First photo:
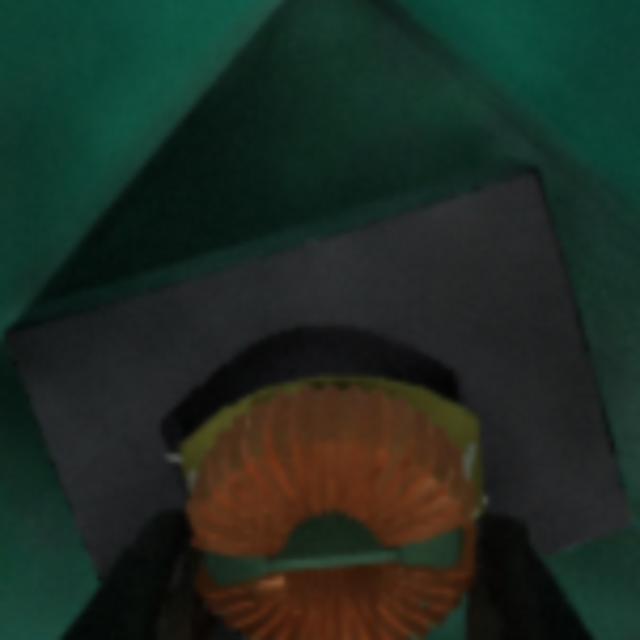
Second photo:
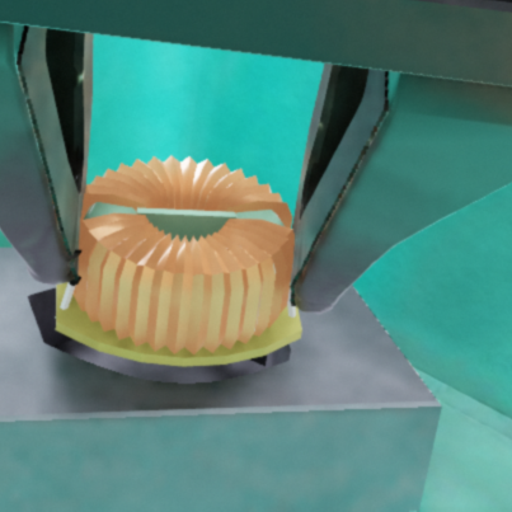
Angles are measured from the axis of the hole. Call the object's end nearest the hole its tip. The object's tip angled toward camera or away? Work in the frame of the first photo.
toward

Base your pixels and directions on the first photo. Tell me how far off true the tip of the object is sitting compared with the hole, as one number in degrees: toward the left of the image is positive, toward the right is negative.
-2°

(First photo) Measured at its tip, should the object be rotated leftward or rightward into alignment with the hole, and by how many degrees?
Leftward, 2°

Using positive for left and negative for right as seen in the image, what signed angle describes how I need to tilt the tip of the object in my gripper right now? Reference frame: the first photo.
2°

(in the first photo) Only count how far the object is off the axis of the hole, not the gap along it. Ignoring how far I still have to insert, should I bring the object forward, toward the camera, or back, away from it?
I should bring it forward.

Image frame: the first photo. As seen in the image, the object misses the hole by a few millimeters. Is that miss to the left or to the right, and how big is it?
To the right, 0.8 mm

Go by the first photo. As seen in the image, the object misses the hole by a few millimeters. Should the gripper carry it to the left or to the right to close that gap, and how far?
To the left, 0.8 mm

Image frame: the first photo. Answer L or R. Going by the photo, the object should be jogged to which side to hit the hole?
L
